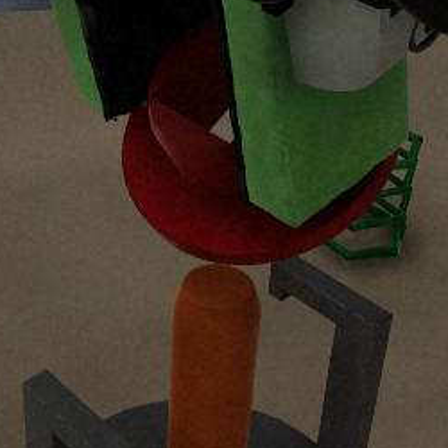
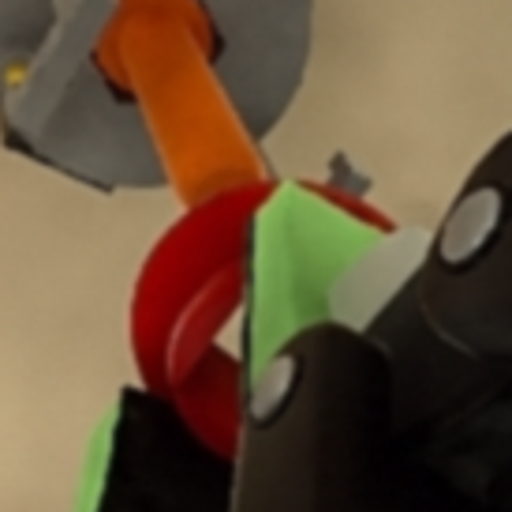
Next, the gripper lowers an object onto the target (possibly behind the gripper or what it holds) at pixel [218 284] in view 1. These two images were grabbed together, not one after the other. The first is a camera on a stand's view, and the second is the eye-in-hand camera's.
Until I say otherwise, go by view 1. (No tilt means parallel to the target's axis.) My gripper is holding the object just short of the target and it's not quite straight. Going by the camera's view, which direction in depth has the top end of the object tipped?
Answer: Toward the camera

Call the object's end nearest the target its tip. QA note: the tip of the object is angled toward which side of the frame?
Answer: Right

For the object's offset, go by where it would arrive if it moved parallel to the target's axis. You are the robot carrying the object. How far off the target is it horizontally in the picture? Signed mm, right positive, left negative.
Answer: +4 mm

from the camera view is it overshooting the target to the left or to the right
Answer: to the right

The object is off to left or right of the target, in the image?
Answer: Right

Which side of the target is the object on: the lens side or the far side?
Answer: the far side
